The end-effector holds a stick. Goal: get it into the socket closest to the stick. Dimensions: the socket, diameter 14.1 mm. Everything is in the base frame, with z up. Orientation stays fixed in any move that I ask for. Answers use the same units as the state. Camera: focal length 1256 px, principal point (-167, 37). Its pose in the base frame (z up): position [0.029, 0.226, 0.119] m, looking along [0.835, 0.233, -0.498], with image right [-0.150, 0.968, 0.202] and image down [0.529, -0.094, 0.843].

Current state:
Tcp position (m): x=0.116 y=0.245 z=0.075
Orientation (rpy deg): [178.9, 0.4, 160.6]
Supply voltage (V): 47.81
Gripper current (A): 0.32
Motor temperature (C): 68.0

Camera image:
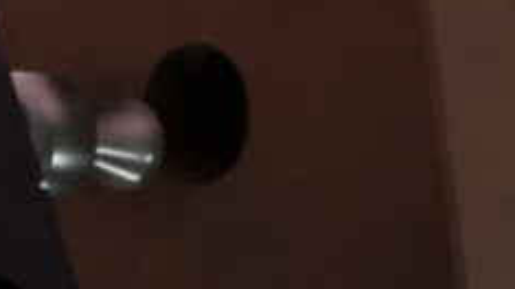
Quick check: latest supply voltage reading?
47.81 V
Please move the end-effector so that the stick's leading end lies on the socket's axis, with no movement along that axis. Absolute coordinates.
x=0.113 y=0.246 z=0.073
